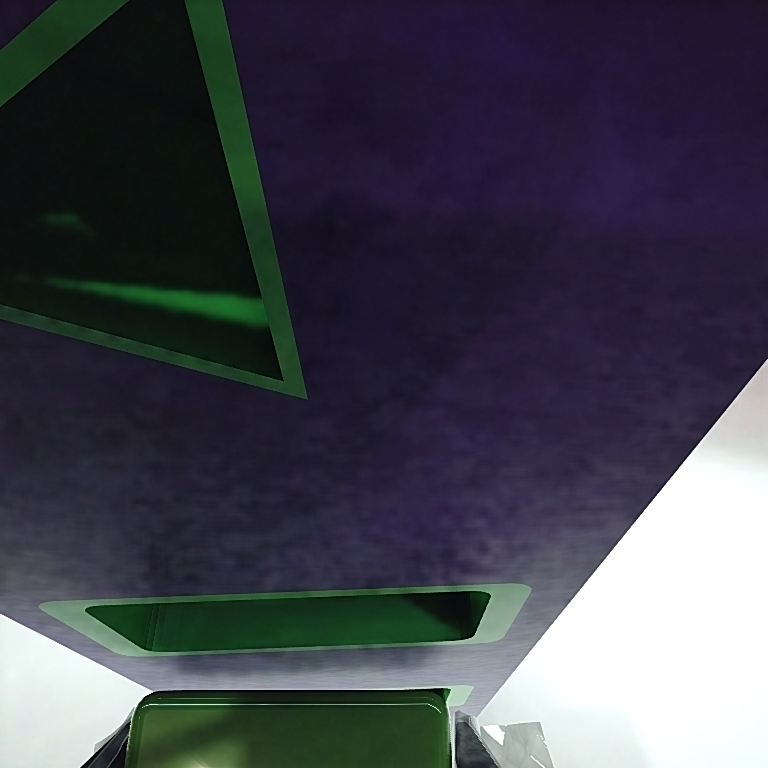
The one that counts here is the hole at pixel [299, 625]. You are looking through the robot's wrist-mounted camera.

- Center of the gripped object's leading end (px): (299, 690)
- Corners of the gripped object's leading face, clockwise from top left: (135, 690), (176, 689), (430, 689), (447, 690)
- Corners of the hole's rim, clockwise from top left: (77, 606), (493, 590), (472, 640), (148, 653)
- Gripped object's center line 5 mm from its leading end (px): (297, 727)
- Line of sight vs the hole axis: 76°
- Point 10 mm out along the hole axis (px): (295, 714)
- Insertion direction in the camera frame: [-0.03, -0.82, 0.57]
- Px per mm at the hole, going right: 8.0
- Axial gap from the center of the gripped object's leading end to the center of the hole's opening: 3.8 mm
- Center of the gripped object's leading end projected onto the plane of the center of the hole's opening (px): (300, 663)
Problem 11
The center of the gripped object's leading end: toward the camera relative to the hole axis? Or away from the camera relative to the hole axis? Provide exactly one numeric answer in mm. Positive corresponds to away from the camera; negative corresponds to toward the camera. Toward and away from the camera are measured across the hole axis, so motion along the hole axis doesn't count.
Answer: 23.7
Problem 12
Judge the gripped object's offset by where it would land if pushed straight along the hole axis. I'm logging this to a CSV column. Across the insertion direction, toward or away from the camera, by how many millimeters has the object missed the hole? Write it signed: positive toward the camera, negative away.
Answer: -23.7
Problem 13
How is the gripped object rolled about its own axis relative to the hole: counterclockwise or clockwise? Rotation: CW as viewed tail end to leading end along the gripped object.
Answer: Clockwise
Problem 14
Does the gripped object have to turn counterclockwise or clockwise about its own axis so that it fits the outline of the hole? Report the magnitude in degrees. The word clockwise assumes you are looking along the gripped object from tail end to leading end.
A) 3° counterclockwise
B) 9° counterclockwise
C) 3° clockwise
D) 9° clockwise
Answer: A
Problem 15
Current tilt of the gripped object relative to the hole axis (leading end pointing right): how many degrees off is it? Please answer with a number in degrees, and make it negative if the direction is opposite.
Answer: 1
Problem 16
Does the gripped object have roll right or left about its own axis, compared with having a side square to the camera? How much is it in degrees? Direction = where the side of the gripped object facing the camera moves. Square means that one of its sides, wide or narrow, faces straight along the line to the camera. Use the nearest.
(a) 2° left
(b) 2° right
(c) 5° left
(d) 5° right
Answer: c
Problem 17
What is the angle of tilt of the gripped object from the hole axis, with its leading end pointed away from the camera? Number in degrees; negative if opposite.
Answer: -9
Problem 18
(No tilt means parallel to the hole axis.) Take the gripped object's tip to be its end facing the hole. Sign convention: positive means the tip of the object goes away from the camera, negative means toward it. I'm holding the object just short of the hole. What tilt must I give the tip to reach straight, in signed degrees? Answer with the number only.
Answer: 9
